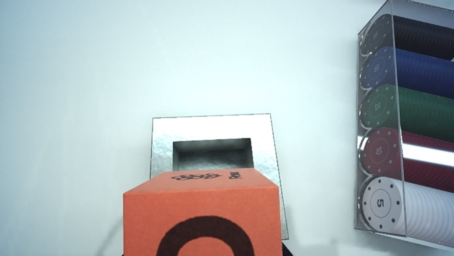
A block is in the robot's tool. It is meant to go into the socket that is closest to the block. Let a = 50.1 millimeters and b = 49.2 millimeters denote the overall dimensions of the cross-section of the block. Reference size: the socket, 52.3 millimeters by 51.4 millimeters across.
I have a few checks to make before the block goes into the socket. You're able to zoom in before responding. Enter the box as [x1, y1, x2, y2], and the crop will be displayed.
[100, 76, 280, 256]
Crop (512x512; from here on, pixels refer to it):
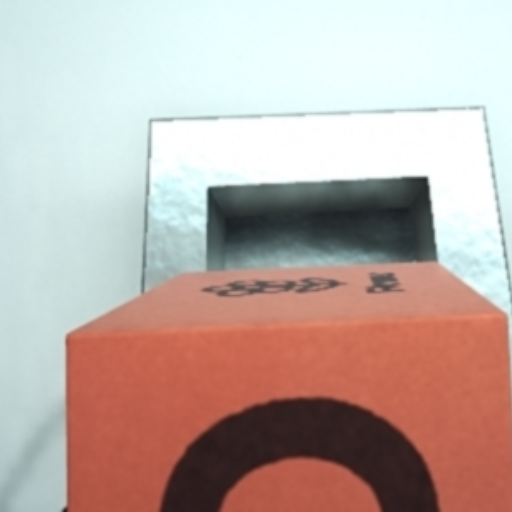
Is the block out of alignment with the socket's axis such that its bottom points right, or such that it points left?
right
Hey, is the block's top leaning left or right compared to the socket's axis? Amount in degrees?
left, 1.9 degrees
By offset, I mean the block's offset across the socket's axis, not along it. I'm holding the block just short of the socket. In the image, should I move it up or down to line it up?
up
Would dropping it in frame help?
No
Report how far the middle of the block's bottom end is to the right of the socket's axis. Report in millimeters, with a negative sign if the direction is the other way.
-2
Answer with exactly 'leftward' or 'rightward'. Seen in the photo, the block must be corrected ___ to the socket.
rightward
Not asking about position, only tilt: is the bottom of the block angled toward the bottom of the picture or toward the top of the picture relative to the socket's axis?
up
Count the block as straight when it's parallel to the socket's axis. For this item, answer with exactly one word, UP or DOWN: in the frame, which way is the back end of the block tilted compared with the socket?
DOWN
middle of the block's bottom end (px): (315,395)
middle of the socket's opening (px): (325,291)
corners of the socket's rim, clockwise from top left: (207,186), (428,175), (454,407), (203,428)
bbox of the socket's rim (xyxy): [203, 175, 454, 428]
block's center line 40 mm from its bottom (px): (302,500)
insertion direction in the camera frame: [-0.07, 0.34, 0.94]
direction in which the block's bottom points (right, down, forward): [-0.03, 0.07, 1.00]
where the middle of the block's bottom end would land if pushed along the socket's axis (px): (315,393)
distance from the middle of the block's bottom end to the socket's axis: 21 mm
